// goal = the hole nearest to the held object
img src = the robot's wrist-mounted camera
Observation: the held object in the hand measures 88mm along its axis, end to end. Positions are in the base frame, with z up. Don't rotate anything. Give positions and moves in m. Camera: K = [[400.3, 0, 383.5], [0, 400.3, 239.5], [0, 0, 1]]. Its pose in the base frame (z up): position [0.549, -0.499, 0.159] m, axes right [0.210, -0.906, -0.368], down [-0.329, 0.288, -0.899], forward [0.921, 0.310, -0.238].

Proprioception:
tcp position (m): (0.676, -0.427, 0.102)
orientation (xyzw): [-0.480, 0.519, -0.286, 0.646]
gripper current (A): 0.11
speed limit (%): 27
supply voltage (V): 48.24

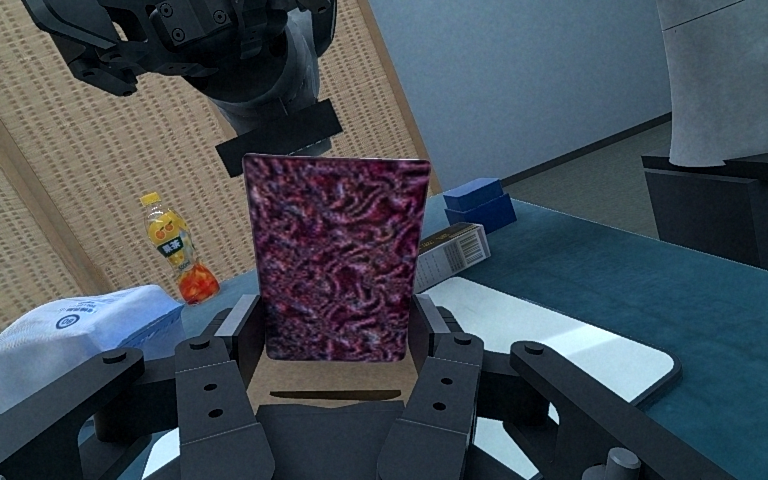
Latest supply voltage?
48.24 V
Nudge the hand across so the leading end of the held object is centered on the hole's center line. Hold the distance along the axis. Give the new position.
(0.684, -0.424, 0.104)
